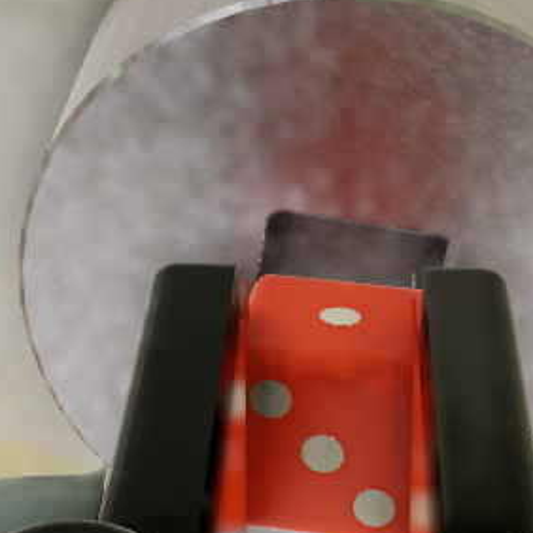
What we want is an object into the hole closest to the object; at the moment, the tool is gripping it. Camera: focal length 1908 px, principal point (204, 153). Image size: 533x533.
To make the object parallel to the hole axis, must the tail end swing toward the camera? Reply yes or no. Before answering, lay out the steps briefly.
If it were straight, the object would be seen about 33° from end-on
It's seen about 27° from end-on
Its tail end leans 33 - 27 = 6° toward the camera, so its leading end points away from the camera
Answer: No
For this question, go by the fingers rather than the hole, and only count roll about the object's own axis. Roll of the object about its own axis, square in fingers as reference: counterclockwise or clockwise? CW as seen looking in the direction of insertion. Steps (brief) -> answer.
Across its leading end, its midline runs from (254, 352) to (440, 372)
Square in the fingers, that would run from (254, 355) to (440, 369)
So it's rolled about 2° clockwise
Answer: Clockwise
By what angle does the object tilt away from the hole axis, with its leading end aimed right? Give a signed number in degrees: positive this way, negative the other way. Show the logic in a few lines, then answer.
Leading end at (346, 362)
10 mm back along its center line: (331, 419)
If it were straight, that would be at (340, 432)
The difference has a component of 9.9 px left
At about 12.95 px/mm, that's 9.9 / 12.95 = 0.8 mm
Its tail end leans asin(0.8 / 10) = 5° that way, so its leading end points right
Answer: 5
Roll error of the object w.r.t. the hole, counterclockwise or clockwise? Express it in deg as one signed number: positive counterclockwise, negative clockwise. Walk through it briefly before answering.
Across its leading end, its midline runs from (254, 352) to (440, 372)
Matched to the hole, that would run from (255, 342) to (439, 382)
So it's rolled about 7° counterclockwise
Answer: 7
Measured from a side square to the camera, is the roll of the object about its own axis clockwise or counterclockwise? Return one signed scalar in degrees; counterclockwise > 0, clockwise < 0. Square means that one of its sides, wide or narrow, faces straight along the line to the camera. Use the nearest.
10
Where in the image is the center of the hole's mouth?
(348, 304)
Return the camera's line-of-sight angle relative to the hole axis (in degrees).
31°
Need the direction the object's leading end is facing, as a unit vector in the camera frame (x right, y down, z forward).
[0.18, -0.34, 0.92]
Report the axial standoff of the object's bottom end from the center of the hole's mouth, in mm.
8.9 mm
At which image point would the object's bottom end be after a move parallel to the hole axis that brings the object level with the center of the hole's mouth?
(351, 305)
